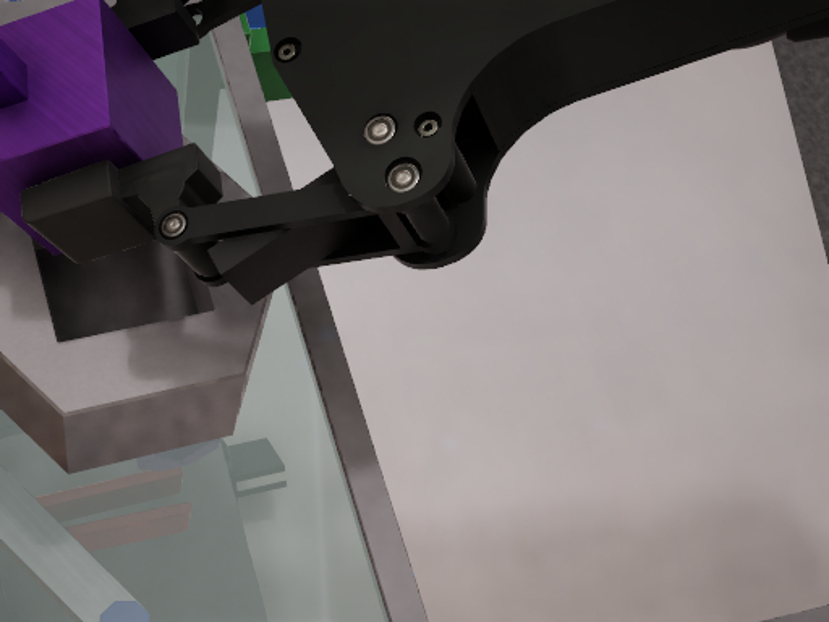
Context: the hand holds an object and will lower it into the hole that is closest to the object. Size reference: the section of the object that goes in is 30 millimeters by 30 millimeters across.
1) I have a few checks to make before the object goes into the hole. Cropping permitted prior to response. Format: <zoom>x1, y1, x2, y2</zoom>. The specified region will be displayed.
<zoom>0, 0, 470, 470</zoom>
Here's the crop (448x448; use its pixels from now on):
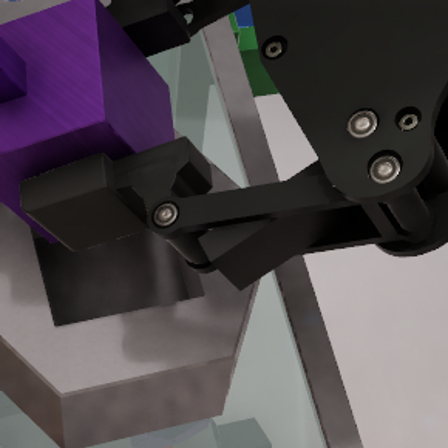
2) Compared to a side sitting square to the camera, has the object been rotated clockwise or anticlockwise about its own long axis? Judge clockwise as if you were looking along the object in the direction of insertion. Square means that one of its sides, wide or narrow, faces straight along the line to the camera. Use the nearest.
Clockwise
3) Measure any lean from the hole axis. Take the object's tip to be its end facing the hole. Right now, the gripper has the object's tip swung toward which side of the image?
Right
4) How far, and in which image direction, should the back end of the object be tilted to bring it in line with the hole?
27.4° to the right
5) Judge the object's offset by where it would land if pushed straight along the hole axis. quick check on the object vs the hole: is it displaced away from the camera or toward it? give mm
away from the camera, 13.6 mm
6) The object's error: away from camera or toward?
Away from the camera.
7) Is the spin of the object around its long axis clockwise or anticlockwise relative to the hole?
Clockwise
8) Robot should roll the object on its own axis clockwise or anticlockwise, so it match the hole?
anticlockwise
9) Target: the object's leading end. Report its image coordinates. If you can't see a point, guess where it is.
(111, 164)
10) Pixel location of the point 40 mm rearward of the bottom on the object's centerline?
(9, 60)
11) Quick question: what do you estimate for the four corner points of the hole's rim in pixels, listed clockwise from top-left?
(22, 197), (168, 172), (205, 296), (54, 327)
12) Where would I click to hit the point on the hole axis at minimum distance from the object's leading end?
(113, 219)
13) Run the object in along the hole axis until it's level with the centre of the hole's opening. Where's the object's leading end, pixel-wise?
(111, 192)
